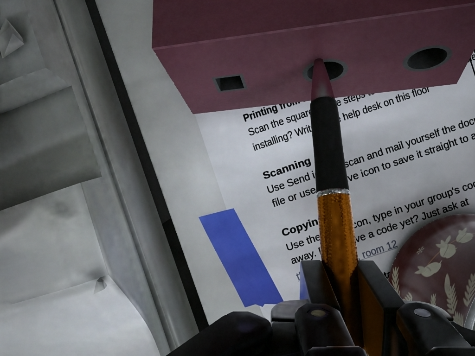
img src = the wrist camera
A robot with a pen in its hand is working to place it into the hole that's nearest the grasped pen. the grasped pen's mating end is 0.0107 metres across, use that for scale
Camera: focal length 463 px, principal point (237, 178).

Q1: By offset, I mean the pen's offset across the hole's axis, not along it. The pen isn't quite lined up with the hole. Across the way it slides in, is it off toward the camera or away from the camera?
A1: toward
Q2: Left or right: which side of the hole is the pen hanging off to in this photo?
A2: left
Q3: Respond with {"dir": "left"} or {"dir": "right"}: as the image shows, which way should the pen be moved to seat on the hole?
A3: {"dir": "right"}
